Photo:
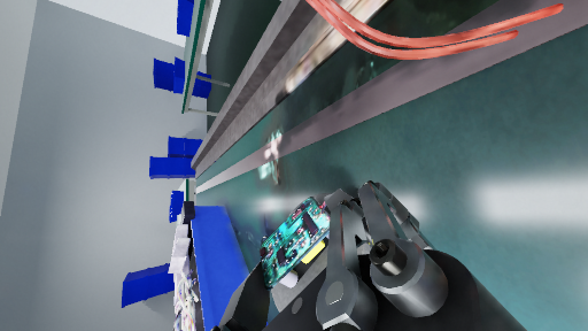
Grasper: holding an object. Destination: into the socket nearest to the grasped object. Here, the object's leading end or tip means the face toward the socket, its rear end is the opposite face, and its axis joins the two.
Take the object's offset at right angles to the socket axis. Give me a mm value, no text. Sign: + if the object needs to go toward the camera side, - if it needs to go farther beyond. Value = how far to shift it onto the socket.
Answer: -11.3
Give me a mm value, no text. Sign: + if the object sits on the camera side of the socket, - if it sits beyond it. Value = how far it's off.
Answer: 11.3
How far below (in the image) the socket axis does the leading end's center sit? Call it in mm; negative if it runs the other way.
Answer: 1.3
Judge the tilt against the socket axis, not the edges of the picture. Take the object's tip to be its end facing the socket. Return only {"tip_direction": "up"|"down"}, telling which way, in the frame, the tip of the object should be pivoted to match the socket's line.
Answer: {"tip_direction": "up"}
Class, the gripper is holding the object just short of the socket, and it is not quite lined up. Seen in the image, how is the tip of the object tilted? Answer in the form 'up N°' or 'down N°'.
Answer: down 8.1°
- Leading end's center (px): (310, 250)
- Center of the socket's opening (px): (307, 247)
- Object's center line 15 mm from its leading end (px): (297, 240)
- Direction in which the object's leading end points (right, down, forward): [0.66, 0.64, 0.39]
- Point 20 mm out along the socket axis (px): (290, 239)
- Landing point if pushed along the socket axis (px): (316, 252)
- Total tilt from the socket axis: 8.1 degrees
